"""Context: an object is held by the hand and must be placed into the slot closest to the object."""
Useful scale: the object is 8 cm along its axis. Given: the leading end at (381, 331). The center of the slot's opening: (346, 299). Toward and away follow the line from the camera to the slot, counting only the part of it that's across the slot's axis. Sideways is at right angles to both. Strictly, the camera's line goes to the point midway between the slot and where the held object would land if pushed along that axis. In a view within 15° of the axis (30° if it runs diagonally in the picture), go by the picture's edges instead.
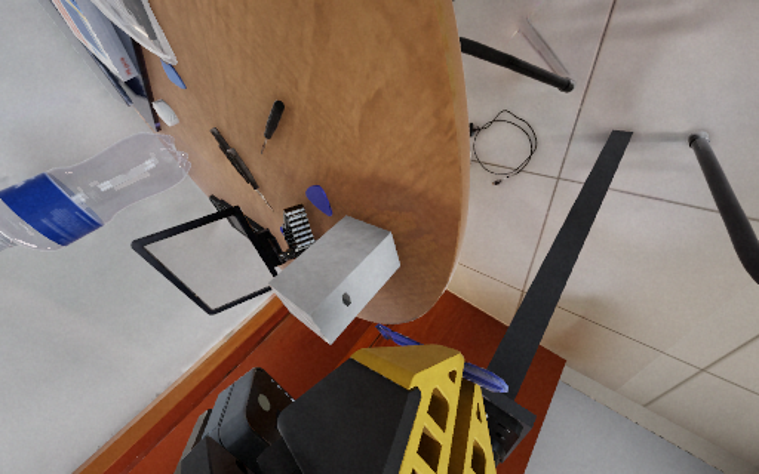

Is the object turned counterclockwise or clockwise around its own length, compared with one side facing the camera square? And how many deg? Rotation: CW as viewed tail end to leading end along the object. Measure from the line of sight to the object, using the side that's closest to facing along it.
Can't tell exactly from this view: somewhere between 28° clockwise and 6° counterclockwise. A closer look or another angle would help.

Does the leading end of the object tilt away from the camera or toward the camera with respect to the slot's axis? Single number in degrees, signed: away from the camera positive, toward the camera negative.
27

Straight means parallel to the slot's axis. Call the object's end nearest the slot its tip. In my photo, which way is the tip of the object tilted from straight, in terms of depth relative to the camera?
Away from the camera

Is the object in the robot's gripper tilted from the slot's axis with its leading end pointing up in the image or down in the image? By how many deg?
Down, 5°

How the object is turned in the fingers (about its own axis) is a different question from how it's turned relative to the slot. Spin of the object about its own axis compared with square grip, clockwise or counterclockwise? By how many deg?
Hard to tell from this view: probably between 13° clockwise and 21° counterclockwise. A closer look or another angle would help.
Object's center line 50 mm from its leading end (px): (442, 360)
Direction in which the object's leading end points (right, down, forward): [-0.52, 0.03, 0.85]
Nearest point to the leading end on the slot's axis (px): (385, 324)
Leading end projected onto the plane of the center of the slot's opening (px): (343, 305)
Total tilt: 28°
